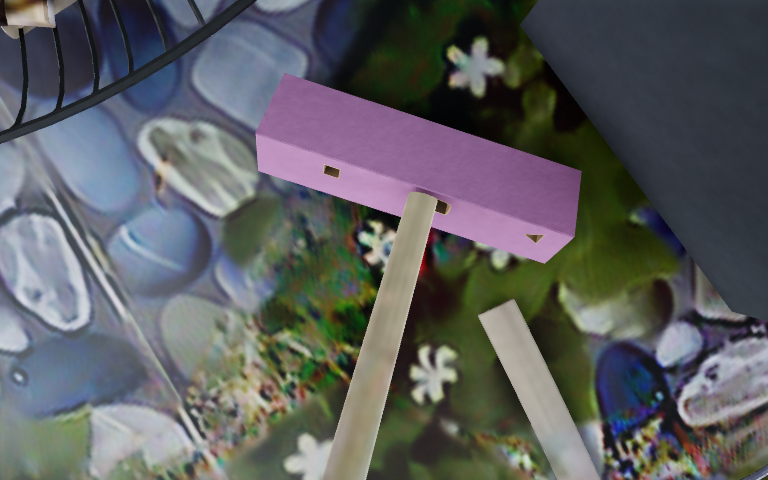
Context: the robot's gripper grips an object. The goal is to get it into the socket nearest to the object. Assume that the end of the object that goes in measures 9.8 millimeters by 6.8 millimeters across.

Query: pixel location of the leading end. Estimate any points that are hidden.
[422, 198]
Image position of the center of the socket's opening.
[433, 204]
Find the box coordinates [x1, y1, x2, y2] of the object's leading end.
[407, 190, 437, 208]
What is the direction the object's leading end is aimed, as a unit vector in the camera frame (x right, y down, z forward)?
[0.24, -0.75, 0.62]
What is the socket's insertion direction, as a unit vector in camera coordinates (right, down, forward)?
[0.26, -0.85, 0.46]
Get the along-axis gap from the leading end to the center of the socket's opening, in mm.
2.1
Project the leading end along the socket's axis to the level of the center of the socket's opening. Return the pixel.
[424, 193]
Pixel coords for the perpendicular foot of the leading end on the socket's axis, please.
[432, 209]
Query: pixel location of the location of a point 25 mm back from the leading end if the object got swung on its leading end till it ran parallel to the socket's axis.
[404, 264]
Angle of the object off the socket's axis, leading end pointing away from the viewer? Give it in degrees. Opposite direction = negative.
11.2
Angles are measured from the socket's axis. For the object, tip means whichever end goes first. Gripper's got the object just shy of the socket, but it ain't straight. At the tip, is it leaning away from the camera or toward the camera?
Away
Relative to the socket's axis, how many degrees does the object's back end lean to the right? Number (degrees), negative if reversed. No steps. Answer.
0.0
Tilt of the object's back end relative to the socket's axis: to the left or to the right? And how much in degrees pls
0.0°
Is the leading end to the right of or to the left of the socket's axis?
Left
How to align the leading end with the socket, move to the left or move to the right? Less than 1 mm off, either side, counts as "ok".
Right
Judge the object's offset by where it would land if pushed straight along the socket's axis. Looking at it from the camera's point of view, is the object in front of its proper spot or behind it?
front
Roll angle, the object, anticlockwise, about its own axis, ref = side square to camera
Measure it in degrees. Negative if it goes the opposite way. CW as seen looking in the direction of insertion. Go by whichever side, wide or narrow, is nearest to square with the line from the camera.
0.5
